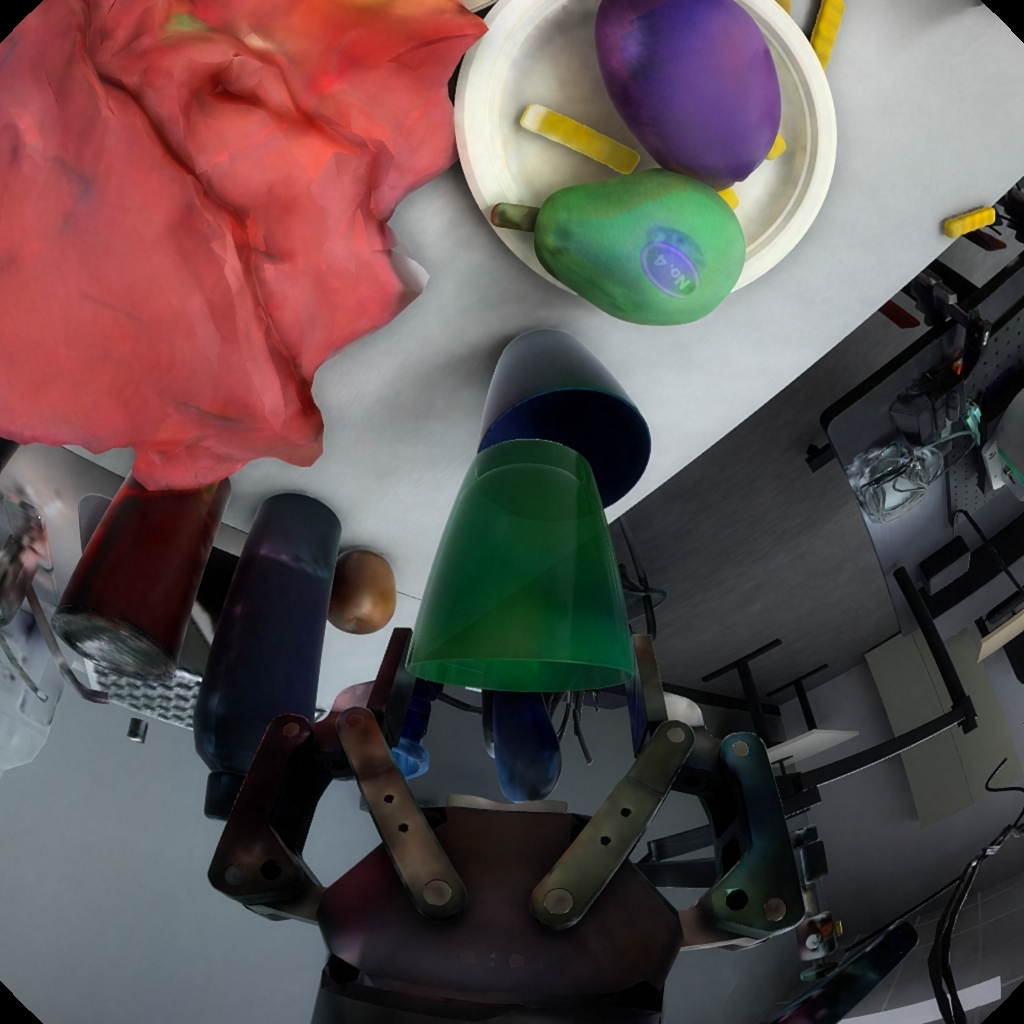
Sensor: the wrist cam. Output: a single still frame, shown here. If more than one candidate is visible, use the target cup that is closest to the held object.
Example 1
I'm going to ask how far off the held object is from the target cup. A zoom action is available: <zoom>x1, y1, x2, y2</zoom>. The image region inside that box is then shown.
<zoom>310, 270, 790, 750</zoom>
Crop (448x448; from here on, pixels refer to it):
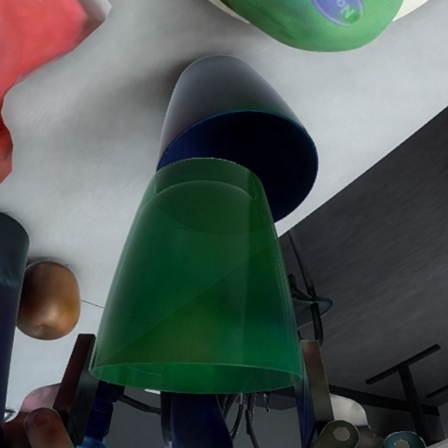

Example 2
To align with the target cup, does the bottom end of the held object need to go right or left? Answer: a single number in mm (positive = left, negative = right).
-15.9

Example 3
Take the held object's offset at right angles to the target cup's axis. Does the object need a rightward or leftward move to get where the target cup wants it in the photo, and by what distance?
Rightward, 15.9 mm

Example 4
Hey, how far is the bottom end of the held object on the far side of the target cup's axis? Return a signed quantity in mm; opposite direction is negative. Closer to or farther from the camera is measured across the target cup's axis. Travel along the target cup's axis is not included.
-8.0

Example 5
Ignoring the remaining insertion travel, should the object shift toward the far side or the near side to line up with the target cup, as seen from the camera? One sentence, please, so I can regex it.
It should shift toward the far side.

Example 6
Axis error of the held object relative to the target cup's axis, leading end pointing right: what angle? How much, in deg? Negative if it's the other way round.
9

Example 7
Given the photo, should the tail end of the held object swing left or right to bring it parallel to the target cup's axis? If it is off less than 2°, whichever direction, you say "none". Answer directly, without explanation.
right

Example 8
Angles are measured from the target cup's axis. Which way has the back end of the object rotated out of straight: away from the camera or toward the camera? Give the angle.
Away from the camera, 13°

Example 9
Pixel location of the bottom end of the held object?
(205, 190)

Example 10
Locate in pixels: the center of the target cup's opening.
(238, 178)

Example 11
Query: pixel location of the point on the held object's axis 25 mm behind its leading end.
(204, 242)

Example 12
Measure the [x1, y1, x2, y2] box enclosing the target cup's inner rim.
[159, 111, 315, 232]

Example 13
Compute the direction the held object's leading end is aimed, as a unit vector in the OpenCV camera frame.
[0.04, -0.88, 0.47]

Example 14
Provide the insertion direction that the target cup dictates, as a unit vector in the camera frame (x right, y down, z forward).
[-0.08, -0.74, 0.67]

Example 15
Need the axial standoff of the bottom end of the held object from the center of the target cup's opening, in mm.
12.0 mm

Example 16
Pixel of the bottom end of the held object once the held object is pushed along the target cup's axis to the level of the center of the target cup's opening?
(202, 172)

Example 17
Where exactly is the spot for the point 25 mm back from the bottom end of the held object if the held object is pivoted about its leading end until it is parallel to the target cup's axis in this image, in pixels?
(211, 233)
